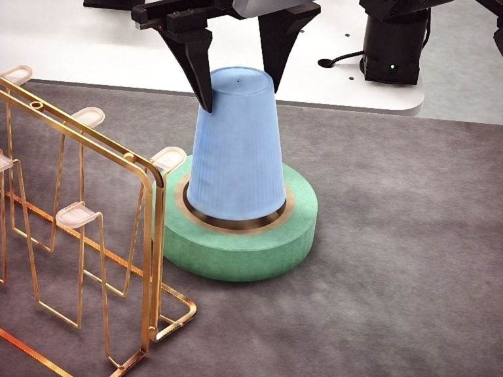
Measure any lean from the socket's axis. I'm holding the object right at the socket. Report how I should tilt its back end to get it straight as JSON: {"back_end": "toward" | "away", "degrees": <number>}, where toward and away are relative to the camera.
{"back_end": "toward", "degrees": 6}
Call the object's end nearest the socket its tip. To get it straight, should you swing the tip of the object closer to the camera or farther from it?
farther
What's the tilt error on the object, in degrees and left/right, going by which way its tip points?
4° right
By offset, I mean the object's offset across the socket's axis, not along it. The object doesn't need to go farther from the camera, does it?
Yes, it does.
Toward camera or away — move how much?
4 mm away from the camera.
